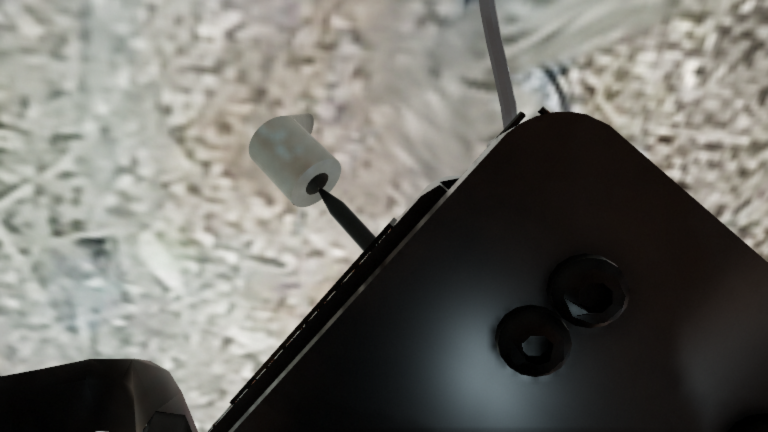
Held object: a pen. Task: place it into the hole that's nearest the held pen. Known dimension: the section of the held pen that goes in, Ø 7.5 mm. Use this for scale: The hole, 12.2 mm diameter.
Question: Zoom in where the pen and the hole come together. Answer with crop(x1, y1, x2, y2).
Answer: crop(280, 140, 380, 240)
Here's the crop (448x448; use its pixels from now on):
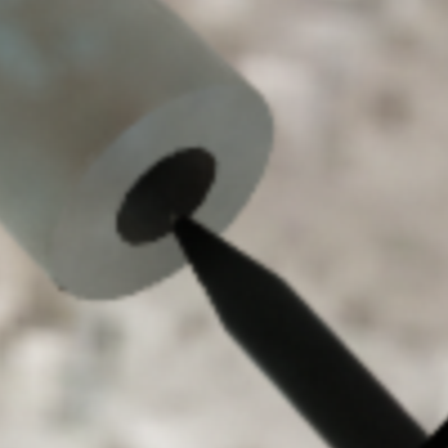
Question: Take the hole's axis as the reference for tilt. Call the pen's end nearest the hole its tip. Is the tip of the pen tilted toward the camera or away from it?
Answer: away
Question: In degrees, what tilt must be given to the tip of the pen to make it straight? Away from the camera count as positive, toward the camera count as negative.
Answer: -3°
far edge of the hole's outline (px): (188, 219)
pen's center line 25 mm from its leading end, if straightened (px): (338, 384)
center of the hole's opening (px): (167, 196)
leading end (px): (171, 213)
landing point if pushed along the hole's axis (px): (155, 198)
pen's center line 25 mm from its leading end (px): (328, 385)
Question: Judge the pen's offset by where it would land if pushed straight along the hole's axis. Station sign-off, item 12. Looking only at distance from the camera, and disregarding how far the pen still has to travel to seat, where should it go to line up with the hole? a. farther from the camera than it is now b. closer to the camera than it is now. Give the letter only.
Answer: a
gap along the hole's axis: 2.4 mm
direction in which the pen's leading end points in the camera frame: [-0.64, -0.66, 0.39]
